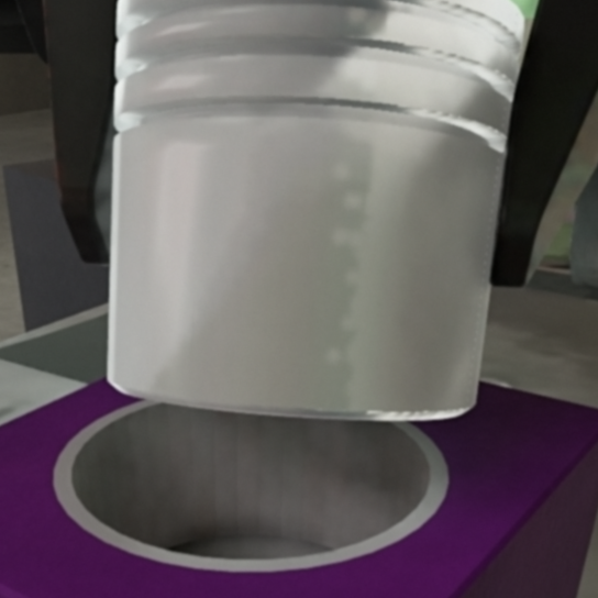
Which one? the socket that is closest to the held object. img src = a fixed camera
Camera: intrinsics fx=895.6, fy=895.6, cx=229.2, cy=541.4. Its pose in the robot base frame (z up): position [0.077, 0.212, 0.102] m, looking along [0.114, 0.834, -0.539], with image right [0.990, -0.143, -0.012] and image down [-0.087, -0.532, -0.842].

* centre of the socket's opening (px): (250, 461)
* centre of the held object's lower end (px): (288, 396)
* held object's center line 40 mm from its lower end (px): (316, 40)
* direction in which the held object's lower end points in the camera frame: [-0.06, 0.97, 0.25]
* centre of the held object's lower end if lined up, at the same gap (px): (250, 396)
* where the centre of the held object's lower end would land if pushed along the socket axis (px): (287, 461)
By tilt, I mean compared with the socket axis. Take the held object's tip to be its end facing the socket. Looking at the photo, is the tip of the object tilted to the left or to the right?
To the left.
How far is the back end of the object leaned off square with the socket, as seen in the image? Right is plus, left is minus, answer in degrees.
3.4°
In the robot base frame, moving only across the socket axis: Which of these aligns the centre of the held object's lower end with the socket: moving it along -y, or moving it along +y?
+y
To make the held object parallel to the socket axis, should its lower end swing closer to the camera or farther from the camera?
farther
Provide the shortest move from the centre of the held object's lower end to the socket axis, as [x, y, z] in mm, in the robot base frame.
[-4.8, 0.8, 0.0]
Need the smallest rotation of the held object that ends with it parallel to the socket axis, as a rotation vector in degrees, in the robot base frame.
[17, -7, 0]
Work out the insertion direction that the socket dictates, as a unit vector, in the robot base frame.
[0.00, 0.00, -1.00]
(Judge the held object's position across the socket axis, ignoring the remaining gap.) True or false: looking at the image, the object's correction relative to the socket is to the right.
False
